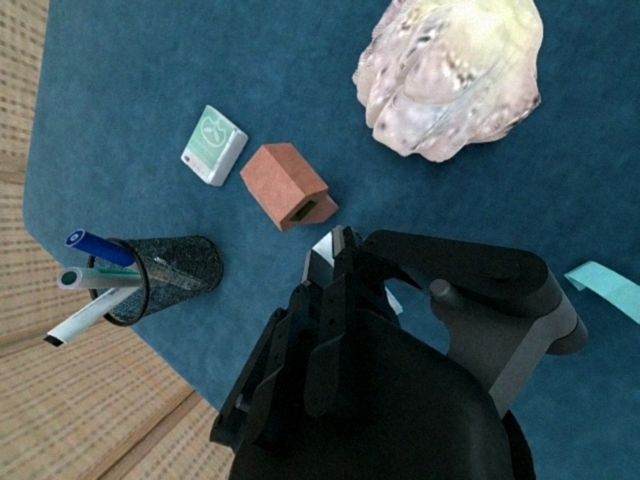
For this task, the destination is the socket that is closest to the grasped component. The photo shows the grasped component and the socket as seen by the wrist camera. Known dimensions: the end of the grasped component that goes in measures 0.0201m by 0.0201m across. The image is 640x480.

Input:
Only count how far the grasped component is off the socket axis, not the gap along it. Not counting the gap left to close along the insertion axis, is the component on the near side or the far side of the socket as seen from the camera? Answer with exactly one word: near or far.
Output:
far
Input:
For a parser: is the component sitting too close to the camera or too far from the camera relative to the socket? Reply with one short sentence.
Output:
It is too far from the camera.
